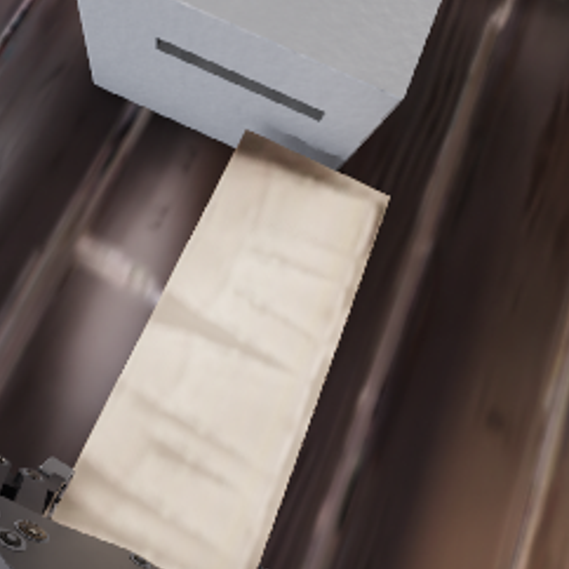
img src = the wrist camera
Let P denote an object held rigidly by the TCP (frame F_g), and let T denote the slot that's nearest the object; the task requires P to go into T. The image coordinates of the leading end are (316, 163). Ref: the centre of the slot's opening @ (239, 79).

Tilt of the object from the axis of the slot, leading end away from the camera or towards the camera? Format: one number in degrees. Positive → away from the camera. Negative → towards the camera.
6

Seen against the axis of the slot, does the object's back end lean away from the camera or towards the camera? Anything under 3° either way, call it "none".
Towards

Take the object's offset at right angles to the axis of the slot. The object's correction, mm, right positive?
-41.0 mm

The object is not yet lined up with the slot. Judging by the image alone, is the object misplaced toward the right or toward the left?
Toward the right

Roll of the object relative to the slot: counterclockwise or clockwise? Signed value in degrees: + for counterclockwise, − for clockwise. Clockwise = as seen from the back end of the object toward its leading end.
0

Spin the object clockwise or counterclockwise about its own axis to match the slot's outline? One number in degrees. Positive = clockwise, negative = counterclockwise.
0

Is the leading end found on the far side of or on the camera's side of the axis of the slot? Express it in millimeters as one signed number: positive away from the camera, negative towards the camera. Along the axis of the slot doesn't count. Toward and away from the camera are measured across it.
22.3

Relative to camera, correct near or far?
Near

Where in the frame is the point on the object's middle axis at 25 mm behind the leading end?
(295, 213)

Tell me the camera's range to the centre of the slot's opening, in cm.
20.5 cm

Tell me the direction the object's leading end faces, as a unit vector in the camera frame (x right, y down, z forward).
[0.42, -0.83, 0.36]

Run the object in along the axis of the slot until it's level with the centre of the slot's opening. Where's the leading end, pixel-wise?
(322, 149)

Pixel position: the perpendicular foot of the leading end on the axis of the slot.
(231, 95)
